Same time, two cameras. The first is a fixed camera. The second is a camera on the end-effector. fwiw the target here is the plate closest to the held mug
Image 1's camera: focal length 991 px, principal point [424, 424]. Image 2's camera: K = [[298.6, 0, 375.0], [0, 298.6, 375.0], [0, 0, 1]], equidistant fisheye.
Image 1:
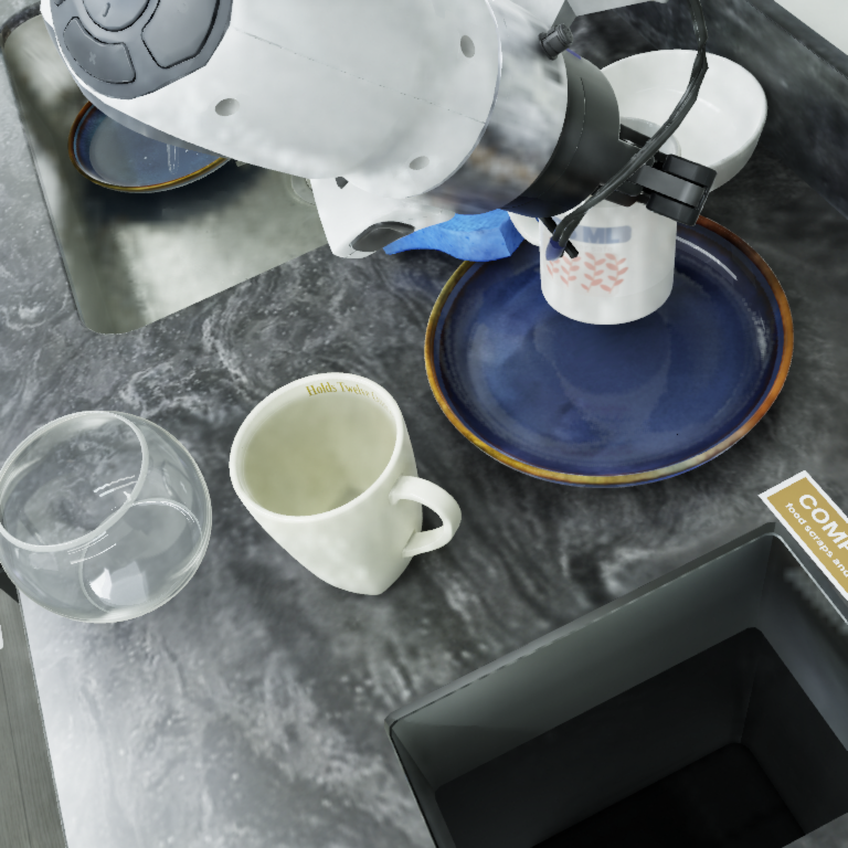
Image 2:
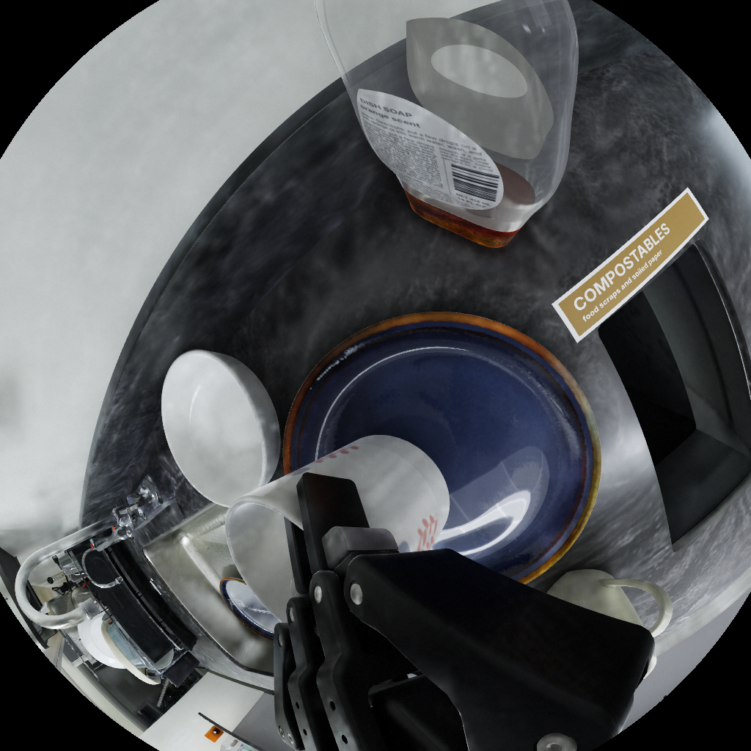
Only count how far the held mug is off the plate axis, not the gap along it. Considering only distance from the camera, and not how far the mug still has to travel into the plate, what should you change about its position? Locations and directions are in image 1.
Move it closer to the camera

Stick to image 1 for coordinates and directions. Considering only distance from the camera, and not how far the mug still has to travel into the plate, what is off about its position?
It is too far from the camera

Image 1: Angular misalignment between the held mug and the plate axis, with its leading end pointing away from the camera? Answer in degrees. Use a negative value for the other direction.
-10

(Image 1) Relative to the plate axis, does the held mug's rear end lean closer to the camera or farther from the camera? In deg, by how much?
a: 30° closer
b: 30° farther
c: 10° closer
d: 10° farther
d

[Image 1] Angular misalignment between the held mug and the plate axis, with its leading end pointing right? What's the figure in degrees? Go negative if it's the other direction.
-3

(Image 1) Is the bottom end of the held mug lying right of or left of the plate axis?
Right

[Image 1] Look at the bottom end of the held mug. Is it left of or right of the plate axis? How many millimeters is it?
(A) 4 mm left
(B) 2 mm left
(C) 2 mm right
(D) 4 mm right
D
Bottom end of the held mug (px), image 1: [606, 284]
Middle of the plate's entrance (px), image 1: [602, 329]
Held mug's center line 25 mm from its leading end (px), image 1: [606, 252]
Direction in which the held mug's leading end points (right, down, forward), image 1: [0.12, 0.70, 0.70]
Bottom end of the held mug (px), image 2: [388, 494]
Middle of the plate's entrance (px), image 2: [432, 490]
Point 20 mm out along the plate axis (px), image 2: [428, 505]
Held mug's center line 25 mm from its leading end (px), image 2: [369, 512]
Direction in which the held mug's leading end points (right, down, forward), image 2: [0.48, -0.09, 0.87]
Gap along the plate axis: 12 mm
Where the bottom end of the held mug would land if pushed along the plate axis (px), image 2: [393, 485]
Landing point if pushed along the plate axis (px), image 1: [607, 297]
